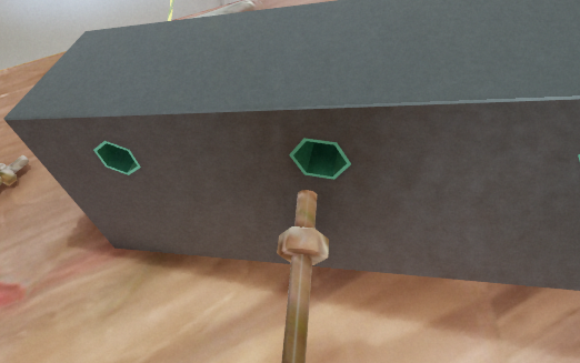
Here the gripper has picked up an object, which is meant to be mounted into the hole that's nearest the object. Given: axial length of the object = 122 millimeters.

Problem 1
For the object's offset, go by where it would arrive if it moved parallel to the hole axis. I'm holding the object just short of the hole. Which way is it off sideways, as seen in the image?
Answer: Left.

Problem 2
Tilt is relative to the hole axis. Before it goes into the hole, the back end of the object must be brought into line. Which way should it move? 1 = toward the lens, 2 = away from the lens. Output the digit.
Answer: 1

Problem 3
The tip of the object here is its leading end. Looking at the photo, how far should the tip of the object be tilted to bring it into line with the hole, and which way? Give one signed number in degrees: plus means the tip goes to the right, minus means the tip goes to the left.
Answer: 8°

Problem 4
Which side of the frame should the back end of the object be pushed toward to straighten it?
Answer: Left

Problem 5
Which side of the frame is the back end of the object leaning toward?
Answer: Right

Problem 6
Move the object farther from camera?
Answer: Yes

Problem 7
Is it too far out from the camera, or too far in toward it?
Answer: Too far in toward the camera, 5 mm.
